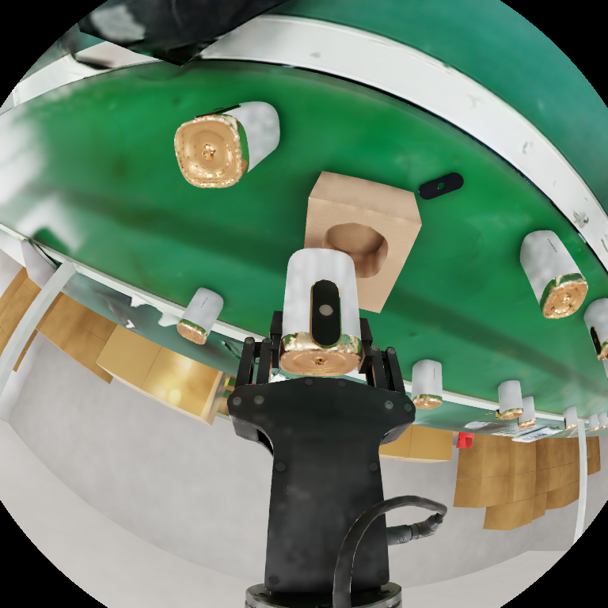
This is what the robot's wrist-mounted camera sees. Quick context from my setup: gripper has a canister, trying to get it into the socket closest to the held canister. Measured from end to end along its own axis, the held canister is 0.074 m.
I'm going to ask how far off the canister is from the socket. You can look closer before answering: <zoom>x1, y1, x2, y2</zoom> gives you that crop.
<zoom>220, 180, 430, 390</zoom>
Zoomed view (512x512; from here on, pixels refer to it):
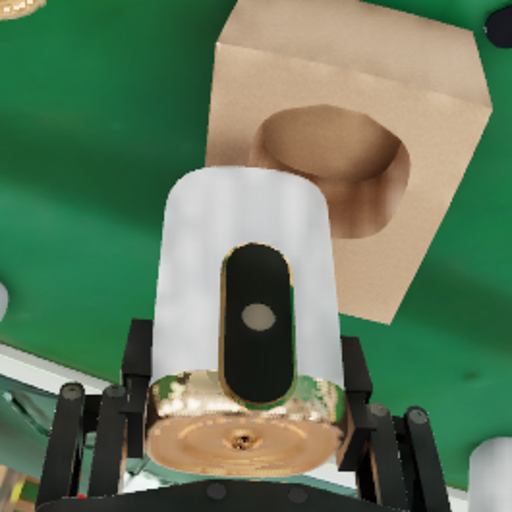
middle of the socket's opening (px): (326, 178)
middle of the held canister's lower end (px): (244, 220)
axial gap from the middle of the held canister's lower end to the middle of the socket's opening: 20 mm
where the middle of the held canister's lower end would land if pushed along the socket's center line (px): (255, 180)
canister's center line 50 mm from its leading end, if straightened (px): (206, 350)
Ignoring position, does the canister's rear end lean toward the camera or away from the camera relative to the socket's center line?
away
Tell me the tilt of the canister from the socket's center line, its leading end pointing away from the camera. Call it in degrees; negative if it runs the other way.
-5
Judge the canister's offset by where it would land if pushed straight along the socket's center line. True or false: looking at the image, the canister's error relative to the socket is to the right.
False
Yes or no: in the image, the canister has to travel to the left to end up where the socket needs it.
No
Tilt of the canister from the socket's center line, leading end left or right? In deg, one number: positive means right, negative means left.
-12
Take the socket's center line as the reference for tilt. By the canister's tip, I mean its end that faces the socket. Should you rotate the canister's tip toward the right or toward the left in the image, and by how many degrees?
Toward the right, 12°
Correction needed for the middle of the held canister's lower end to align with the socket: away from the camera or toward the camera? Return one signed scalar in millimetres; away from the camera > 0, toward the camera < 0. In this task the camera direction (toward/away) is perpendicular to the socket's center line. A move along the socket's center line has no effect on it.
-8
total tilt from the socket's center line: 13°
